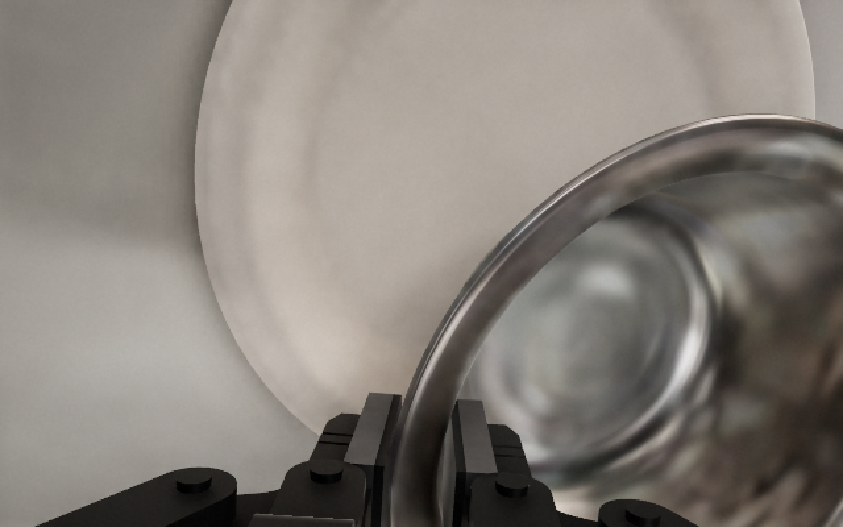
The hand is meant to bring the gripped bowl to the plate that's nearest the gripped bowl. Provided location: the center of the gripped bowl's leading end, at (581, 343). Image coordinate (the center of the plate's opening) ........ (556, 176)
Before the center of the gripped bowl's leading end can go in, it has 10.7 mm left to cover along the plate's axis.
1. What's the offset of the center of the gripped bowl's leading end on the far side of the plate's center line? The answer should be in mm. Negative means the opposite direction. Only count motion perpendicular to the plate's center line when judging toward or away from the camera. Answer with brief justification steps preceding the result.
Leading end at (581, 343), plate at (556, 176)
Gap along the axis ≈ 10.7 mm
Pushed straight in, it lands at (560, 331)
Its miss has a component of 65.4 px farther from the camera
Scale that way ≈ 3.12 px/mm
Offset = 65.4 / 3.12 = 21.0 mm
So: 21.0
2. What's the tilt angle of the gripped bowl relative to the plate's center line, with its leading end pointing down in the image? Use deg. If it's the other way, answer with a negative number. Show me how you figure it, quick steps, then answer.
Leading end at (581, 343)
30 mm back along its center line: (649, 400)
If it were straight, that would be at (653, 386)
The difference has a component of 14.9 px down in the image
At about 4.34 px/mm, that's 14.9 / 4.34 = 3.4 mm
Its tail end leans asin(3.4 / 30) = 7° that way, so its leading end points up in the image
So: -7
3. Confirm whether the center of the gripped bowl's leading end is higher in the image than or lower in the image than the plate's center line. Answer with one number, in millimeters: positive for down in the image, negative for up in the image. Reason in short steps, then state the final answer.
Leading end at (581, 343), plate at (556, 176)
Gap along the axis ≈ 10.7 mm
Pushed straight in, it lands at (560, 331)
Its miss has a component of 141.5 px down in the image
Scale that way ≈ 3.72 px/mm
Offset = 141.5 / 3.72 = 38.0 mm
So: 38.0
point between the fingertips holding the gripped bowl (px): (420, 454)
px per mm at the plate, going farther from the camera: 3.3
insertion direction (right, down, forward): [-0.36, -0.23, 0.91]
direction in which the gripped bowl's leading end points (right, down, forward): [-0.33, -0.34, 0.88]
